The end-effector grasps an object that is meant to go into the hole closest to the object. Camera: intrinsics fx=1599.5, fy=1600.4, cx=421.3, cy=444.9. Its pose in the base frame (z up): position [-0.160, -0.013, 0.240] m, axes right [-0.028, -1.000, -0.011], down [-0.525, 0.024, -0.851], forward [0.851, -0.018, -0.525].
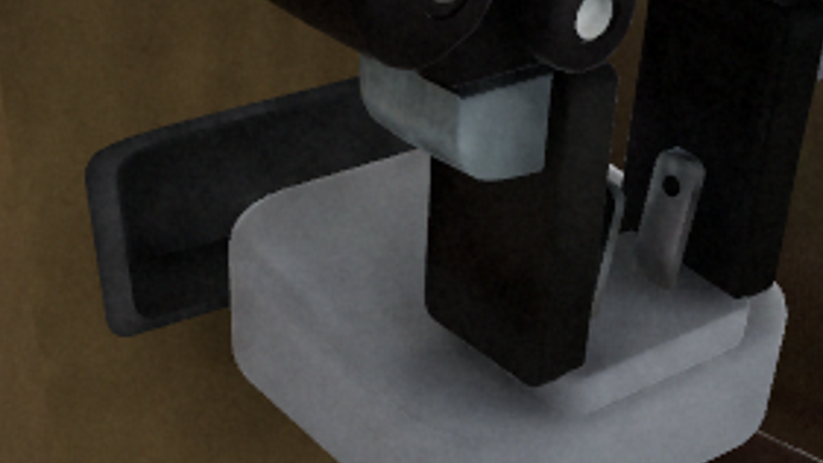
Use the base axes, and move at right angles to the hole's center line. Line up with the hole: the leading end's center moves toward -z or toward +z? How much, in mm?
+z, 2.5 mm
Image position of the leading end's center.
(371, 221)
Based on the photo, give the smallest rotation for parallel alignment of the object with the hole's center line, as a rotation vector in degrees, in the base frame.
[-4, 5, -2]
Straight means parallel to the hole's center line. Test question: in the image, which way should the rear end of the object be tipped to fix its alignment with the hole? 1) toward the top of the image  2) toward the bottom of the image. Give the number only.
1
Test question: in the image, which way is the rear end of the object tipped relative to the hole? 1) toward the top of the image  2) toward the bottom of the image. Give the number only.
2
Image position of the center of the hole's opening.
(324, 183)
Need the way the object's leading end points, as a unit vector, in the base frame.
[0.80, 0.59, 0.12]
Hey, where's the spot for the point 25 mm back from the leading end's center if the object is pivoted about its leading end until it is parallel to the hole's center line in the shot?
(479, 281)
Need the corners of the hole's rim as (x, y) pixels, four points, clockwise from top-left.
(113, 145), (500, 52), (496, 214), (132, 324)
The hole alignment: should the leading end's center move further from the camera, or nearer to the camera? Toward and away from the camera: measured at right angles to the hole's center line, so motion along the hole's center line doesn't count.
nearer
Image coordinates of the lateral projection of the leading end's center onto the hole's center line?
(365, 206)
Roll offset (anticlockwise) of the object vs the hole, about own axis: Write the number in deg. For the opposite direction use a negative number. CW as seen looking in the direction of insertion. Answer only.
0
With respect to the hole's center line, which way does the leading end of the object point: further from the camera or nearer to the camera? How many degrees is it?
nearer, 5°
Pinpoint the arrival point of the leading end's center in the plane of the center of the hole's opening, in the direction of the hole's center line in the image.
(329, 197)
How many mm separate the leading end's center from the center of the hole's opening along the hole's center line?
10.8 mm
